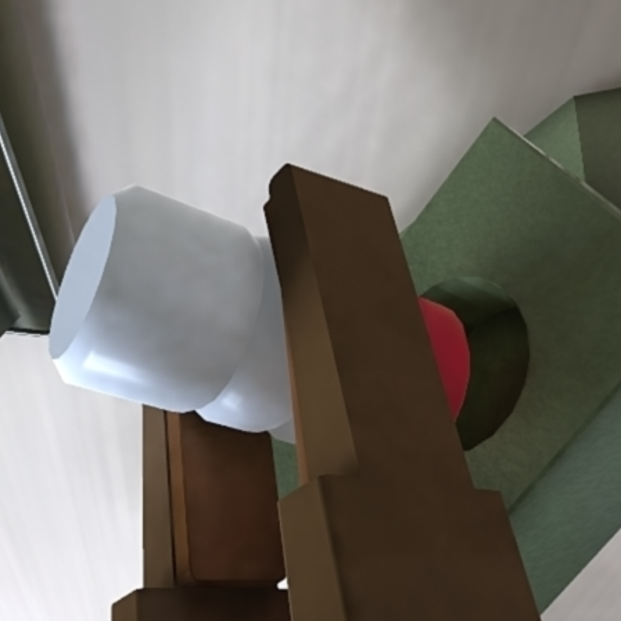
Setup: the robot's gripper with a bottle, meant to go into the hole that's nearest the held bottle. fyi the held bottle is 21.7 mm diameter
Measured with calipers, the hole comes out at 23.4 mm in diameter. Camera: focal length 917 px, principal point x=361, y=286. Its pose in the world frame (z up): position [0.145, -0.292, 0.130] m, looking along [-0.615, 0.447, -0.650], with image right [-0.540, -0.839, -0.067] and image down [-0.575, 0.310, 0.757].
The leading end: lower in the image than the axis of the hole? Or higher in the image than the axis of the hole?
Lower
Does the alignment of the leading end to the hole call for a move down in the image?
No
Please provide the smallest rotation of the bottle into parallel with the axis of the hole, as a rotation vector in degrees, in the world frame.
[5, -8, -13]
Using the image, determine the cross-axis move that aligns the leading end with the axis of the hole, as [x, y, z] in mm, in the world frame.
[1.3, -2.2, -3.1]
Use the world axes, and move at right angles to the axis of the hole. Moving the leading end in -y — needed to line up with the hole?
Yes
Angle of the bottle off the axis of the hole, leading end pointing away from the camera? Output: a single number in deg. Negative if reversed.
-16
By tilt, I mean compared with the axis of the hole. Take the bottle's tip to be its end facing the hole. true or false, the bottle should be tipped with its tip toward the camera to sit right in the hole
false
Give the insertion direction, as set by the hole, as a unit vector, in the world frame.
[-0.95, -0.16, -0.28]
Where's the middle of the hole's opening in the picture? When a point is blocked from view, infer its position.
x=451, y=363
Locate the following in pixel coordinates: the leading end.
x=421, y=386
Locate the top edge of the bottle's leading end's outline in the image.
x=447, y=307
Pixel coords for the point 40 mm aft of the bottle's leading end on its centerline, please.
x=118, y=287
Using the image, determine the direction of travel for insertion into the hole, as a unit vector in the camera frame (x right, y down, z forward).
[0.67, 0.29, 0.69]
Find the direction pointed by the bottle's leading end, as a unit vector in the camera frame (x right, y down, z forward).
[0.83, 0.31, 0.46]
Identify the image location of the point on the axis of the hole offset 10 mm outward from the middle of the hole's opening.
x=401, y=344
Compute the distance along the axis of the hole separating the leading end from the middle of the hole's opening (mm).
4.0 mm
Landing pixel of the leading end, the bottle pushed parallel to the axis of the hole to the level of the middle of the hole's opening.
x=440, y=392
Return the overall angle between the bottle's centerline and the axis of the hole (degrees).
16°
